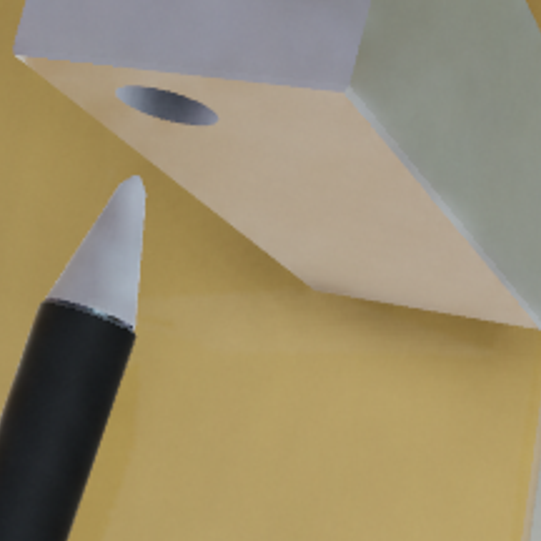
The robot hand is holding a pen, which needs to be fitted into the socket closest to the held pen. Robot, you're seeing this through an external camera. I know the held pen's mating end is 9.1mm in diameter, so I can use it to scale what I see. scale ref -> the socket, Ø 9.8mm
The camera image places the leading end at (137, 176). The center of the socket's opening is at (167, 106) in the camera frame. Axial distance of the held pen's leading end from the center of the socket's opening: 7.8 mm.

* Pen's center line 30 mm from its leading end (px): (29, 492)
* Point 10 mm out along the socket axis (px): (139, 209)
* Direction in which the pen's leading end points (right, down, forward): [0.31, -0.95, 0.08]
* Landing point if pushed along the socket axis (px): (158, 94)
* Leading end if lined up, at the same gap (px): (145, 186)
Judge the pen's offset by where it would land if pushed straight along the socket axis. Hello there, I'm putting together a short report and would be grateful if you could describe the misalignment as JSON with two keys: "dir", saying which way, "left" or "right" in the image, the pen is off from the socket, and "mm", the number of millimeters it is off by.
{"dir": "left", "mm": 1.0}
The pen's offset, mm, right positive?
-1.0 mm
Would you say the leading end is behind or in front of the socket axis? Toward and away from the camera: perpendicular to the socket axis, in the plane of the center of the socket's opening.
In front
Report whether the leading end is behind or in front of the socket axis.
In front
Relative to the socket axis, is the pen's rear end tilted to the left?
Yes
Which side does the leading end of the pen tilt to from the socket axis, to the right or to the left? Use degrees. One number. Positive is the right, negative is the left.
4
